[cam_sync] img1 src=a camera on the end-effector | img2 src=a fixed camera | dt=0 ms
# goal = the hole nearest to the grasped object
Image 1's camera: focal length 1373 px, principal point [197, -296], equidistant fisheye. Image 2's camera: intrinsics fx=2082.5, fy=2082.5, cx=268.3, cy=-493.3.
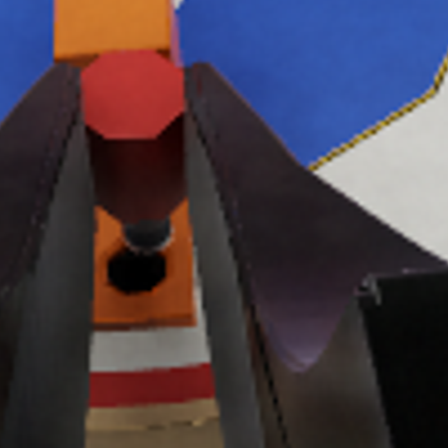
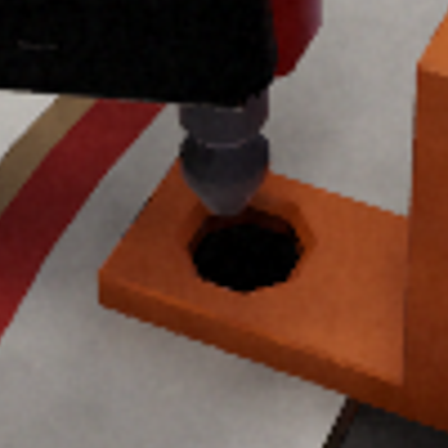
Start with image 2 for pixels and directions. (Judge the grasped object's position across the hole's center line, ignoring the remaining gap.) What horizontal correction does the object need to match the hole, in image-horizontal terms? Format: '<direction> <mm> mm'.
right 1 mm
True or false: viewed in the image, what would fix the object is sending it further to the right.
True
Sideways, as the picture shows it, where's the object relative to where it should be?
Too far left
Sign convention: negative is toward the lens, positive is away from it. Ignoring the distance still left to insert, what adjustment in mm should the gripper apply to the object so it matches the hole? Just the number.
2
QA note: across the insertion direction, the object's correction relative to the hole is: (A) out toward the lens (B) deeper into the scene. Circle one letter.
B
